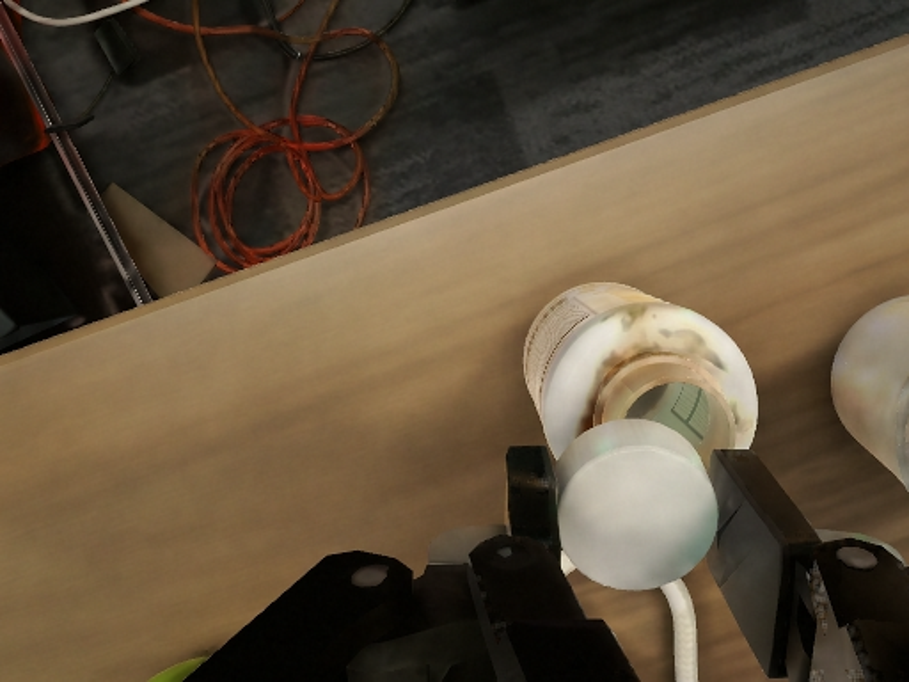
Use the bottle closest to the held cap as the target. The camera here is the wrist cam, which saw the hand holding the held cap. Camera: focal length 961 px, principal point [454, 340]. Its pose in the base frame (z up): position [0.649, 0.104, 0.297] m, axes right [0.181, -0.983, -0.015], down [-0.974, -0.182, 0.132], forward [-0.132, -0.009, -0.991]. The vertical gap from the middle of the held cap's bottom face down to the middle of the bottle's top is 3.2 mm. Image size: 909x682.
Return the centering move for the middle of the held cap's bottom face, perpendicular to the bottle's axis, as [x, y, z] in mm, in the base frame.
[10.4, -7.0, 0.0]

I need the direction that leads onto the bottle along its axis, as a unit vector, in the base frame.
[0.00, 0.00, -1.00]

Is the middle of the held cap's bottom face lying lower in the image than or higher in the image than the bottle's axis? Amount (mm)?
lower, 9 mm

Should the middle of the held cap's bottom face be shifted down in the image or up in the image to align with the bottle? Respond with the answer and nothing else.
up

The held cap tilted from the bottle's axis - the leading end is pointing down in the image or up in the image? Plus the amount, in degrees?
up, 9.8°

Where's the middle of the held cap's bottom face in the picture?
[627, 490]

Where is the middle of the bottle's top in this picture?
[675, 435]

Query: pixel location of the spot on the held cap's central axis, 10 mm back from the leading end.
[636, 517]

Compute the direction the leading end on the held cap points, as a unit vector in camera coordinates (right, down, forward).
[0.03, -0.30, 0.95]

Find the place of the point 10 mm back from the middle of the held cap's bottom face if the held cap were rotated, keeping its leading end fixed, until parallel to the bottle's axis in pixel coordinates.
[637, 507]

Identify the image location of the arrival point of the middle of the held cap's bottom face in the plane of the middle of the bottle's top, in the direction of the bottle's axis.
[624, 485]

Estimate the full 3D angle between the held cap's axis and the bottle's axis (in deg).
9.8°
